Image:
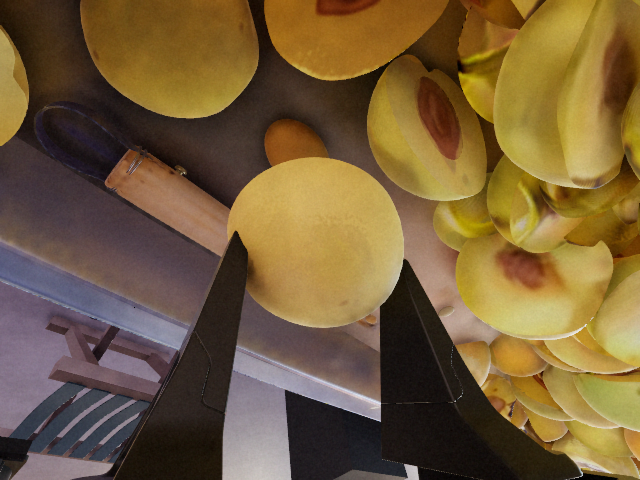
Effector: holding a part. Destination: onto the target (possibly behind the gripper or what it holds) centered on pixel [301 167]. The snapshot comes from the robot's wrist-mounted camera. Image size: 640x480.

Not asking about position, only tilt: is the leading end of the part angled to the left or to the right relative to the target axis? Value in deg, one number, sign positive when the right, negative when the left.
-4
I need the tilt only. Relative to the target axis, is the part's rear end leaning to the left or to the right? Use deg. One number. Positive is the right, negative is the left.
+4
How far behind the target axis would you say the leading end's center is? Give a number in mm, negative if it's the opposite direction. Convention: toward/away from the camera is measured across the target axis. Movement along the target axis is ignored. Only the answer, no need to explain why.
+2.3
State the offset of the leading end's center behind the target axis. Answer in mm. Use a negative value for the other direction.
+2.3
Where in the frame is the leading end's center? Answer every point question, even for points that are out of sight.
(319, 241)
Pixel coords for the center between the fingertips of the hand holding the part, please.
(322, 250)
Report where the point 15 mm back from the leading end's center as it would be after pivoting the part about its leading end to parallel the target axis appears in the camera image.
(326, 269)
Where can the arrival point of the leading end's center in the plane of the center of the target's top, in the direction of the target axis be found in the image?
(303, 171)
